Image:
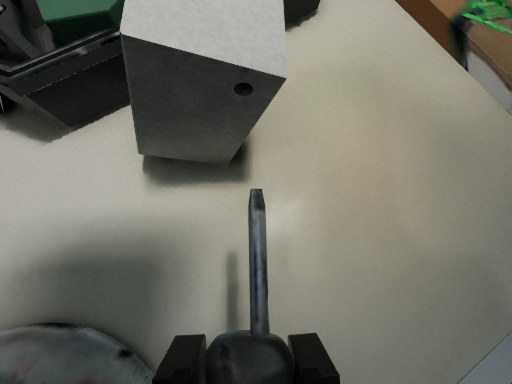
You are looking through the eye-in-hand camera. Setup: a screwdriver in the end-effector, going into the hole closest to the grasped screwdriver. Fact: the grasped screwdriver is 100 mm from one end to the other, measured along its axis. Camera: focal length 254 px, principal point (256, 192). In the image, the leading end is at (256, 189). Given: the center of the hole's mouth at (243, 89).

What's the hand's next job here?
Swing the screwdriver's rear end 3° nearer to the camera, pivoting on its leading end. Move the screwdriver 3.7 mm to the left and 3.0 mm nearer to the camera. Then push it straight in.

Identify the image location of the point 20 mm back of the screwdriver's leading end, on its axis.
(257, 258)

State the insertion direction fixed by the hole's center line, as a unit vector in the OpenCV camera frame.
[-0.02, -0.96, 0.28]

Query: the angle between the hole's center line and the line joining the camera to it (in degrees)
51

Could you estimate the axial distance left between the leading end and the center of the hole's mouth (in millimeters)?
33.0

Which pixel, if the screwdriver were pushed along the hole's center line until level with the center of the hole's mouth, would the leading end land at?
(254, 95)
